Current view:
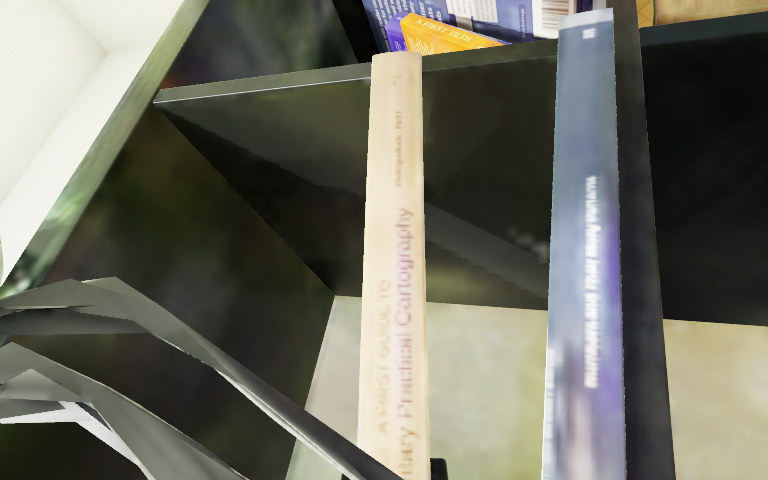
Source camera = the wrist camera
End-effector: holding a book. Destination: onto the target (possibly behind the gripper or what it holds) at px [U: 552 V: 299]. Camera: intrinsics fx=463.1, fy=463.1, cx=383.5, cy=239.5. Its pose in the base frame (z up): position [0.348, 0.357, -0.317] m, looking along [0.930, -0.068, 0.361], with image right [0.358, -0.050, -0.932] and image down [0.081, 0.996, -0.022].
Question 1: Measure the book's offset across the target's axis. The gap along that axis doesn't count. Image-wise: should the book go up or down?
Up
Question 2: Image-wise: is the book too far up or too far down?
Too far down
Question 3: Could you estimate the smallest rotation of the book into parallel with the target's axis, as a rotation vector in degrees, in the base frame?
[3, 17, 0]
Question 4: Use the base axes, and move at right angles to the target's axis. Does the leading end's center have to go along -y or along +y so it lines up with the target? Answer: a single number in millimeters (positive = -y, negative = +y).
12
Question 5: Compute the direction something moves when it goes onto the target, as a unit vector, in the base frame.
[0.00, 0.00, -1.00]
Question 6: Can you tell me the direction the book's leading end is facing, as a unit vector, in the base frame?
[0.29, -0.06, -0.96]
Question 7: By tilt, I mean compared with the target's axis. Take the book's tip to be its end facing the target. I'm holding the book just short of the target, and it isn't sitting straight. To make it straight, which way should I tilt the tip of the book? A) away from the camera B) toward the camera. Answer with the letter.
B
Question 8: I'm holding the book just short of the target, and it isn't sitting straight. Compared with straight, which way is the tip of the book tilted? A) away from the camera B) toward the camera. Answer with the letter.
A
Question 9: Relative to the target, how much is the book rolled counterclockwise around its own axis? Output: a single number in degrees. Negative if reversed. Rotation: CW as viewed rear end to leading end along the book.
-1
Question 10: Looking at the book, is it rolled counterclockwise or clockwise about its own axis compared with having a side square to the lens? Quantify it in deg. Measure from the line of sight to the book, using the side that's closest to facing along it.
counterclockwise, 16°
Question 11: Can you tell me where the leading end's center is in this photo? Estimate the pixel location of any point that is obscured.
(425, 311)
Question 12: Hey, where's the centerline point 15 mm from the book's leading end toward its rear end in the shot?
(400, 311)
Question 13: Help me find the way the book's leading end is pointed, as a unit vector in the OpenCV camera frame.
[1.00, -0.01, -0.08]
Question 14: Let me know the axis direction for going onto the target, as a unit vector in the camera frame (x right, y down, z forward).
[0.93, 0.02, -0.36]
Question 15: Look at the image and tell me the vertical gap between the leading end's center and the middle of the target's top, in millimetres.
71 mm
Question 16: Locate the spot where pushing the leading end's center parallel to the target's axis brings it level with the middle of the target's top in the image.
(551, 321)
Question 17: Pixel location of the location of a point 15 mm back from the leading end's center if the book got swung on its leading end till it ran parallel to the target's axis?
(401, 309)
